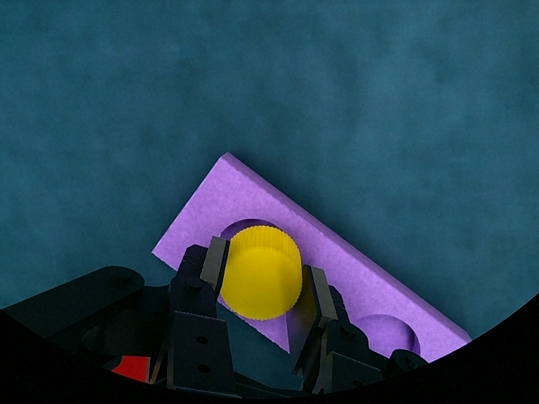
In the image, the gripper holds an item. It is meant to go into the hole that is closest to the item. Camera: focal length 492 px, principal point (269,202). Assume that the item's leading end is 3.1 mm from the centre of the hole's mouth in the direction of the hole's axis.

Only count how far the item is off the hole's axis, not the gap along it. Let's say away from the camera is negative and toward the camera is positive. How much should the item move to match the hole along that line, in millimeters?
-1.6 mm

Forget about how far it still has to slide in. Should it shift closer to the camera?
No

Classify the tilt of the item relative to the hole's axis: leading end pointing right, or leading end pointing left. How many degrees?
Left, 6°

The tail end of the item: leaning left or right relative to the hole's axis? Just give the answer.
Right

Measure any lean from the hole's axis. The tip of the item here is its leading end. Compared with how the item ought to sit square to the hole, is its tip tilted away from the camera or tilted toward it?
Toward it

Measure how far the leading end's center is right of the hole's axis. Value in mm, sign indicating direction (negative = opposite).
3.2
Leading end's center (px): (261,261)
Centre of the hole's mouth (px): (253,259)
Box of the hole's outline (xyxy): [212, 218, 295, 298]
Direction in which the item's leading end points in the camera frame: [0.02, -0.34, 0.94]
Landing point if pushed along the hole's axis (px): (262,258)
